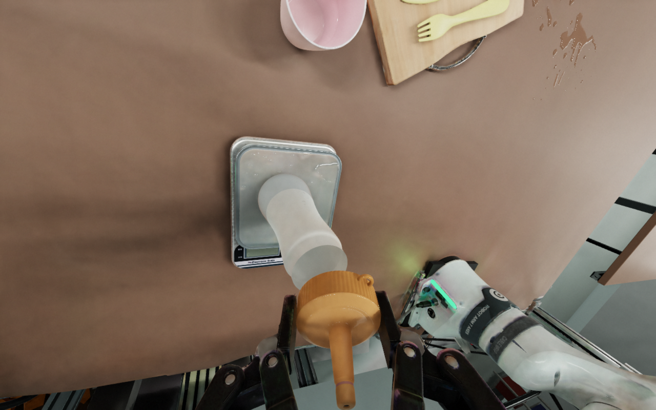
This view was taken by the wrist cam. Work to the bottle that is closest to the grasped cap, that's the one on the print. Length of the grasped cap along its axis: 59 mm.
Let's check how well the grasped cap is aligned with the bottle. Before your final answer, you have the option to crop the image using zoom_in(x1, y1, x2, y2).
zoom_in(220, 110, 520, 410)
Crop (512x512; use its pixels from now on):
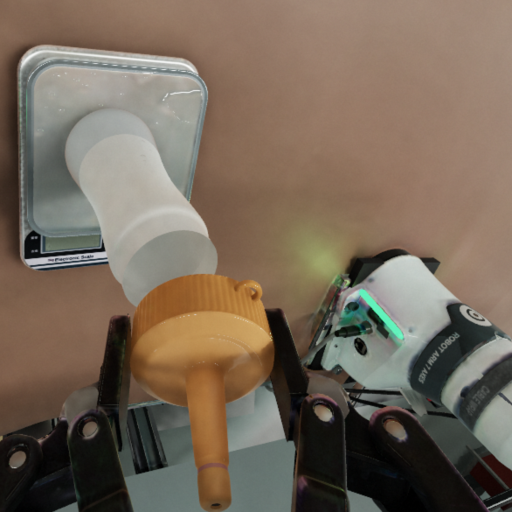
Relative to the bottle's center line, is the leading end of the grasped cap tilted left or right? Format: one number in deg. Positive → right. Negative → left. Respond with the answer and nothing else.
17
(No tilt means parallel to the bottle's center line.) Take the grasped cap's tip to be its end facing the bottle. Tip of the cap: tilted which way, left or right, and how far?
17° to the right
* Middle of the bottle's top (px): (163, 255)
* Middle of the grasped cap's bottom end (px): (199, 323)
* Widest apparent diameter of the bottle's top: 101 px
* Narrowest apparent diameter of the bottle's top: 75 px
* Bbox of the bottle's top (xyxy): [113, 212, 208, 294]
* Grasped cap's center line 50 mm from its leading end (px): (212, 466)
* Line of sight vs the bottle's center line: 42°
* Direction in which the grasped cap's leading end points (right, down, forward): [-0.04, -0.46, 0.89]
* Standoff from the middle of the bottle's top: 45.4 mm
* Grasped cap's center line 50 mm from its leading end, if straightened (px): (264, 452)
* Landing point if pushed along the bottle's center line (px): (164, 254)
